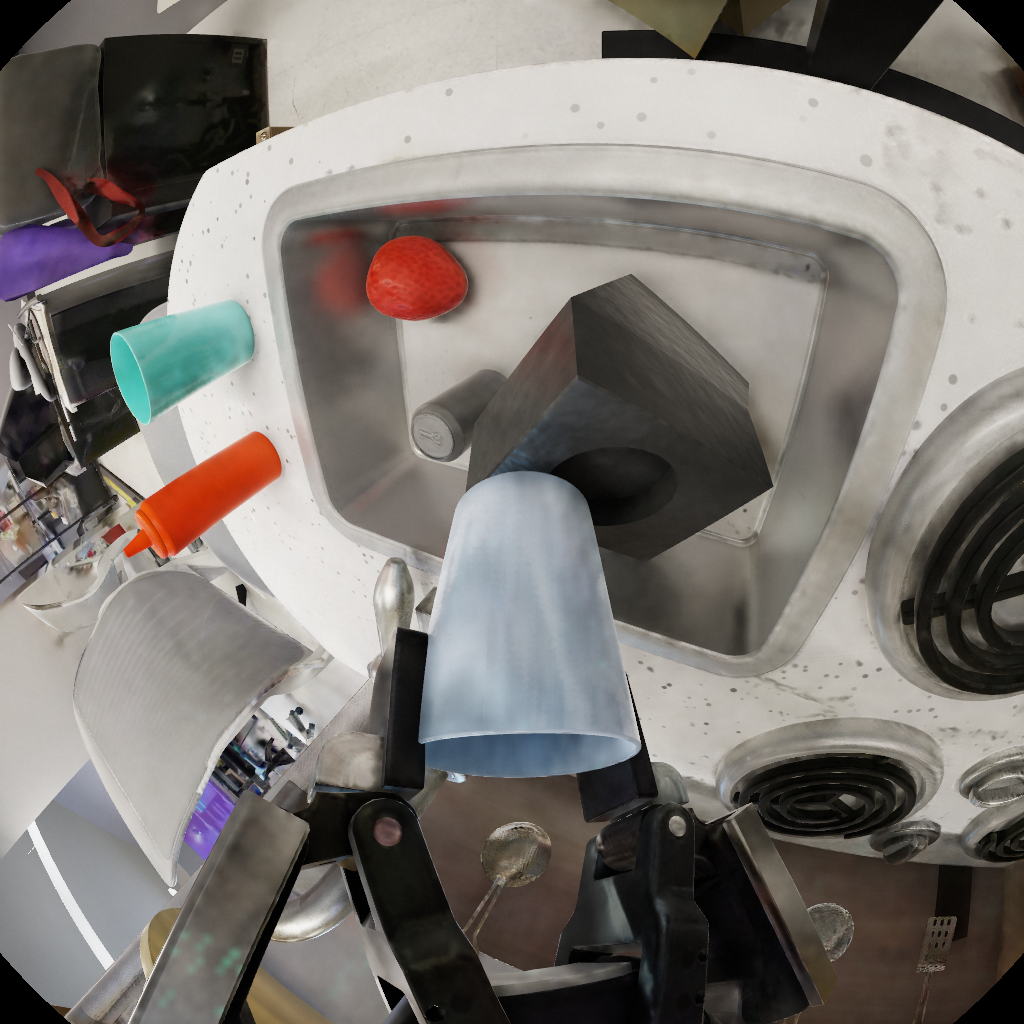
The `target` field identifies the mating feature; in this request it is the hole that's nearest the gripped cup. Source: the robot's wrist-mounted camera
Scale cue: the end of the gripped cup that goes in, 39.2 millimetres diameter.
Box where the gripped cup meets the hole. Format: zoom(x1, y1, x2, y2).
zoom(220, 414, 830, 1024)
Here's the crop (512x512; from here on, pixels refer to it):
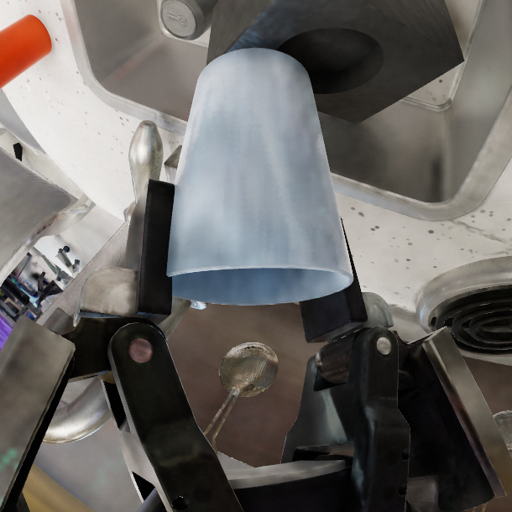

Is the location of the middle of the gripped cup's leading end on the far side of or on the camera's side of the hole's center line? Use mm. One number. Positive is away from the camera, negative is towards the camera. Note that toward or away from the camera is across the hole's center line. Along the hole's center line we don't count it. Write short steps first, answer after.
Leading end at x=253, y=87, hole at x=328, y=64
Gap along the axis ≈ 13.1 mm
Pushed straight in, it lands at x=254, y=55
Its miss has a component of 10.6 px towards the camera
Scale that way ≈ 1.65 px/mm
Offset = 10.6 / 1.65 = 6.4 mm
Answer: -6.4

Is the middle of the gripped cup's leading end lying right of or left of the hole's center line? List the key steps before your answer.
Leading end at x=253, y=87, hole at x=328, y=64
Gap along the axis ≈ 13.1 mm
Pushed straight in, it lands at x=254, y=55
Its miss has a component of 73.1 px left
Scale that way ≈ 2.83 px/mm
Offset = 73.1 / 2.83 = 25.8 mm
Answer: left

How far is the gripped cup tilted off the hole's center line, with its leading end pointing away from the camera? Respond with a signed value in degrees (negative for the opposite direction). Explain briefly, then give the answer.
If it were straight, the gripped cup would be seen about 59° from end-on
It's seen about 49° from end-on
Its tail end leans 59 - 49 = 10° towards the camera, so its leading end points away from the camera
Answer: 10

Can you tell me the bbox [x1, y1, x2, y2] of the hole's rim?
[271, 27, 384, 93]

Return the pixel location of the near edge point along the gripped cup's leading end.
x=247, y=45

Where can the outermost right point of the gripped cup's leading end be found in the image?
x=310, y=83

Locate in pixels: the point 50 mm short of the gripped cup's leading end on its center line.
x=258, y=233

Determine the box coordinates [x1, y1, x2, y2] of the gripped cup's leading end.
[196, 45, 309, 121]

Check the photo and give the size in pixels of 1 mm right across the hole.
2.8

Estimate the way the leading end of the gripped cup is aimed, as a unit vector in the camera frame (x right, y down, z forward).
[-0.01, -0.74, 0.67]
